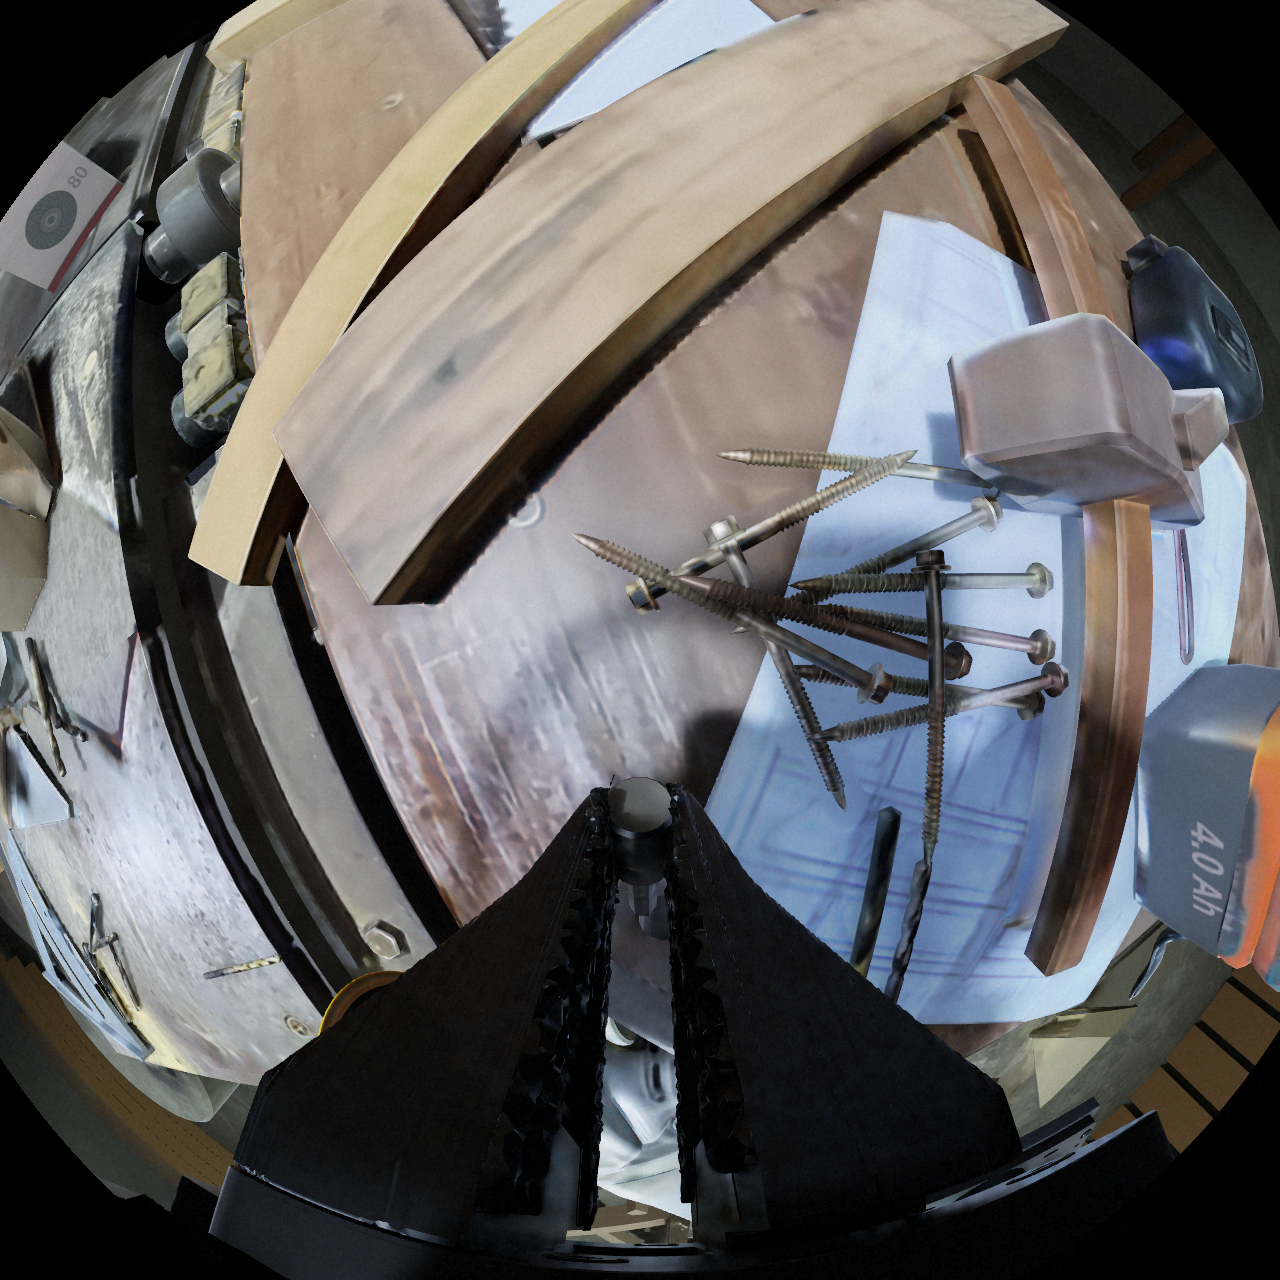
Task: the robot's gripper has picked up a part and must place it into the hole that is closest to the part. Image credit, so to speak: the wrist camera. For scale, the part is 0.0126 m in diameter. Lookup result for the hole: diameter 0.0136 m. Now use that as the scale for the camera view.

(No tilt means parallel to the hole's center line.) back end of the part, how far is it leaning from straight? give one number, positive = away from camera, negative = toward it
-12°

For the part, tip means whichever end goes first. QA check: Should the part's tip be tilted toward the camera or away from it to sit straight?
The tip should be tilted 12° toward the camera.

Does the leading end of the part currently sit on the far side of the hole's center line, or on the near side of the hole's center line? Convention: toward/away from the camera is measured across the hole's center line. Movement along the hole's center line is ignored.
far side

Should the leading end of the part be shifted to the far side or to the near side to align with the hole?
near side
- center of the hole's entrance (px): (666, 917)
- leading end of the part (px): (642, 906)
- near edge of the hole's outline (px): (666, 940)
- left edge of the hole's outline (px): (638, 916)
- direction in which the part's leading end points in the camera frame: [0.02, 0.77, 0.64]
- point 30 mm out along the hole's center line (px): (670, 838)
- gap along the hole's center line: 2.7 mm
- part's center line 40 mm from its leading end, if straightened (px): (641, 788)
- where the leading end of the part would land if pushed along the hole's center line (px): (643, 911)
